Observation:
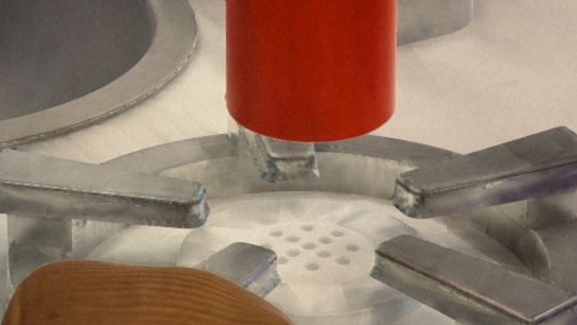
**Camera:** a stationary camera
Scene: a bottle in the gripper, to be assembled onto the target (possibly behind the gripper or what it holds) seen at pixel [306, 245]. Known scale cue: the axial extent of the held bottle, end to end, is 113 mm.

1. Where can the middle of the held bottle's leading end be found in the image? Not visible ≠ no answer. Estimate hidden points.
(311,108)
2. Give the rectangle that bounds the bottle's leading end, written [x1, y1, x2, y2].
[226, 74, 395, 145]
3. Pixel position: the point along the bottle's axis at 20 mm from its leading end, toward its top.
(311,20)
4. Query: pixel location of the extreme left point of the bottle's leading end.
(226,108)
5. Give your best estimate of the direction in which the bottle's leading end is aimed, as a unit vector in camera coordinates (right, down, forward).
[0.00, 0.89, 0.46]
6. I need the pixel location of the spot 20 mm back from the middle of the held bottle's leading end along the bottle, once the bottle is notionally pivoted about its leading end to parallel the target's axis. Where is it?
(313,20)
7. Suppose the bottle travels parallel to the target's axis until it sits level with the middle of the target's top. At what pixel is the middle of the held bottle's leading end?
(307,260)
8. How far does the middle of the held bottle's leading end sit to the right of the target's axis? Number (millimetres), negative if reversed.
0
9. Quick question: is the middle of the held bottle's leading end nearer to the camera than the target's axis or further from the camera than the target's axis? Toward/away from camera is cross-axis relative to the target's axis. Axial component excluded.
Nearer
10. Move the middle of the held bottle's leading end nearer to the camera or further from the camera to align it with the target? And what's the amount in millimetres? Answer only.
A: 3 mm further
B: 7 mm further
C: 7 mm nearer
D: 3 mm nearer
B
